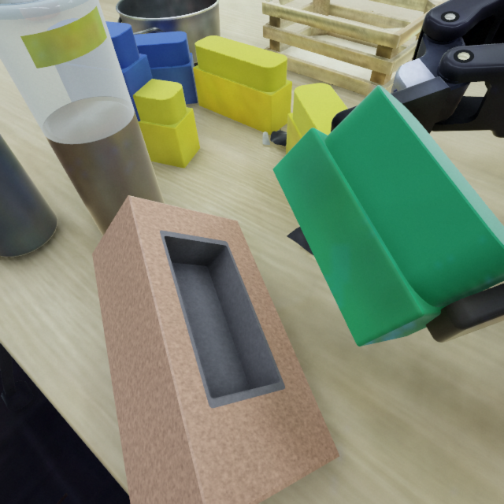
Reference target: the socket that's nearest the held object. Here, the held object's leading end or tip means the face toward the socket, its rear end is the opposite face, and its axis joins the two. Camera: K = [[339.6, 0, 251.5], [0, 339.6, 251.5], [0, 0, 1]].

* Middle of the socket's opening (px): (220, 306)
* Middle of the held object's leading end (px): (338, 249)
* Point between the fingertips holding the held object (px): (363, 227)
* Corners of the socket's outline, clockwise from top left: (163, 235), (226, 245), (280, 382), (211, 399)
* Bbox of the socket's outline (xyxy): [163, 235, 280, 399]
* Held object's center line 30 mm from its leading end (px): (419, 190)
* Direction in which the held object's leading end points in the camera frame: [-0.60, 0.54, 0.58]
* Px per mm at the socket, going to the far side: 1.8

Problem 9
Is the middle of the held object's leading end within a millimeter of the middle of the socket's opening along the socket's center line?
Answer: No
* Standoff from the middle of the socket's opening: 48.7 mm
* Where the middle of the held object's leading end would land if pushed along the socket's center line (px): (248, 320)

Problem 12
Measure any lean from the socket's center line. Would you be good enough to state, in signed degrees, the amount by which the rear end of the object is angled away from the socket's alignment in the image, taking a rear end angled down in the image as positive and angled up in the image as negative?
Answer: +2°

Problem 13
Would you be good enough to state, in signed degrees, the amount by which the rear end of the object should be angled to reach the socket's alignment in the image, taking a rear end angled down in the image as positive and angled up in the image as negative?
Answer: -2°

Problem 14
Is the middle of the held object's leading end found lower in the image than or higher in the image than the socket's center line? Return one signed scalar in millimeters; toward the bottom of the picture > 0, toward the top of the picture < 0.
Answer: 11.3

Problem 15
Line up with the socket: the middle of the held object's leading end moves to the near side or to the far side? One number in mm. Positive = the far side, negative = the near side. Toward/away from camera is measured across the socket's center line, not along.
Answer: -7.5

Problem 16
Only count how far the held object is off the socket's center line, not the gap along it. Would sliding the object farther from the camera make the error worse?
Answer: Yes

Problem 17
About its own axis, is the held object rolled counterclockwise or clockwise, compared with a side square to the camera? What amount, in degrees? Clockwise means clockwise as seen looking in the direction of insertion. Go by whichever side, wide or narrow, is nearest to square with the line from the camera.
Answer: Clockwise, 23 degrees

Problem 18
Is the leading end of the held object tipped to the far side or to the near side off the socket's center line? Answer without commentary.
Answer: Far side

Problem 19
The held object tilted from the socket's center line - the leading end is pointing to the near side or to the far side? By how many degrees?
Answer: Far side, 3 degrees
